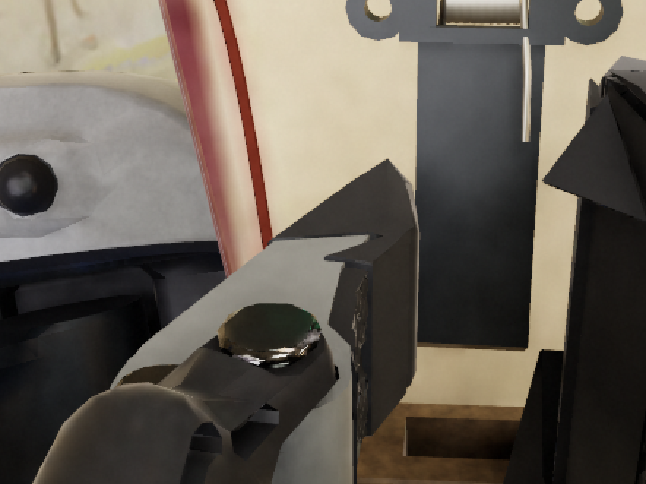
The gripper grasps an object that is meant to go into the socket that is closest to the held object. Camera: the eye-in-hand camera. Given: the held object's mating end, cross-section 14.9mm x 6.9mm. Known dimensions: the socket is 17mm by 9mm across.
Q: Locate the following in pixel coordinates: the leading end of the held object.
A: (470, 343)

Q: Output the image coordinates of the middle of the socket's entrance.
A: (465, 437)

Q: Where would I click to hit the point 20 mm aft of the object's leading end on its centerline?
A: (475, 200)

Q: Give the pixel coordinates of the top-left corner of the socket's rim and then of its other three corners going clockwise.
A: (406, 416), (526, 420), (528, 460), (402, 456)

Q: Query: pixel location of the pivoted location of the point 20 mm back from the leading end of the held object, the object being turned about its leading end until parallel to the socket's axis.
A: (473, 206)

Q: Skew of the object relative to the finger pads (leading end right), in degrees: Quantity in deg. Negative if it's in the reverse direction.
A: 0

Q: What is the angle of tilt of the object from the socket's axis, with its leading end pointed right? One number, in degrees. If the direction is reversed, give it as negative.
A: -1

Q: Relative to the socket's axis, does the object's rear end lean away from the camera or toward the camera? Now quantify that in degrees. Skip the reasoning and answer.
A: 5° away

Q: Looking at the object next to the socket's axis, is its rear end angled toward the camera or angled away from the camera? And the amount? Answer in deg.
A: 5° away
